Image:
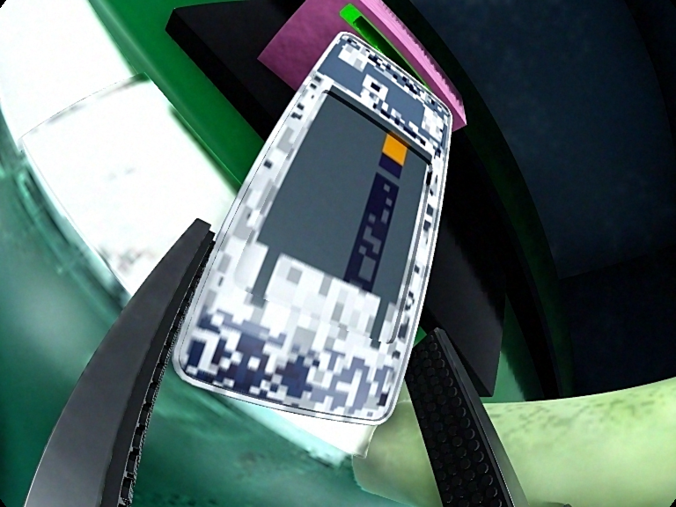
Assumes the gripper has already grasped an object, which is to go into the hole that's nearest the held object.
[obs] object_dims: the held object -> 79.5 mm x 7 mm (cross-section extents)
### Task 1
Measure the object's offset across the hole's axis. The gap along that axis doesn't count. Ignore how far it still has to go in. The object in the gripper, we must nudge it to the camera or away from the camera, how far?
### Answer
Away from the camera, 2.4 mm.

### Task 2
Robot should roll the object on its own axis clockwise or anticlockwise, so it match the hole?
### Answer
clockwise

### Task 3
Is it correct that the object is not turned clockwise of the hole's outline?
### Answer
Yes

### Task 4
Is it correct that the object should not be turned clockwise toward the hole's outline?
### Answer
No

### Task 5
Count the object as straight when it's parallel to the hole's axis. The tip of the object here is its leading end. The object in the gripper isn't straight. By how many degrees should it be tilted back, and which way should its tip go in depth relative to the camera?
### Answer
13.8°, tip away from the camera
